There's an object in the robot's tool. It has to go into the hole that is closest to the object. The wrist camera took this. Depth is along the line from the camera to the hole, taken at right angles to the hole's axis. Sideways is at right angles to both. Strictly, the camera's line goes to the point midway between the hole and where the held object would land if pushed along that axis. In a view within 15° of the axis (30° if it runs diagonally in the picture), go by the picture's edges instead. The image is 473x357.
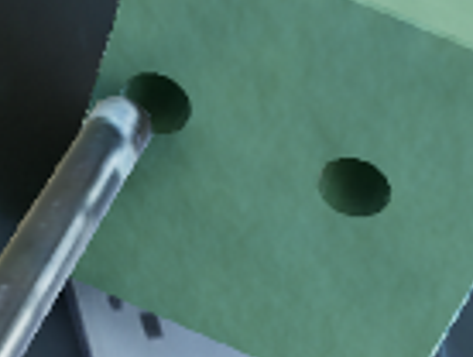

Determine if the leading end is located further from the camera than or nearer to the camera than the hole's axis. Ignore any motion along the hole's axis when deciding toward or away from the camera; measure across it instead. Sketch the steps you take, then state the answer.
Leading end at [123, 121], hole at [155, 103]
Gap along the axis ≈ 3.1 mm
Pushed straight in, it lands at [129, 111]
Its miss has a component of 19.7 px further from the camera
Scale that way ≈ 4.36 px/mm
Offset = 19.7 / 4.36 = 4.5 mm
Answer: Further
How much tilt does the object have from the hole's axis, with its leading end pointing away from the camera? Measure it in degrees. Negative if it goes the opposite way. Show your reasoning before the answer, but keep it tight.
If it were straight, the object would be seen about 42° from end-on
It's seen about 39° from end-on
Its tail end leans 42 - 39 = 3° nearer to the camera, so its leading end points further from the camera
Answer: 3
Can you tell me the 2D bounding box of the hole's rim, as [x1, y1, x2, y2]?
[121, 72, 191, 133]
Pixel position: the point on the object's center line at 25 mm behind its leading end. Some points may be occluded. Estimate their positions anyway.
[72, 204]
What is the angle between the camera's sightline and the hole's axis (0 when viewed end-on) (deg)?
41
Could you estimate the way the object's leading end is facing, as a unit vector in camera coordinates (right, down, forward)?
[0.34, -0.60, 0.73]
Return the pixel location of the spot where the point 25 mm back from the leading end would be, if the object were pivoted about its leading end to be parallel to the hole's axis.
[72, 210]
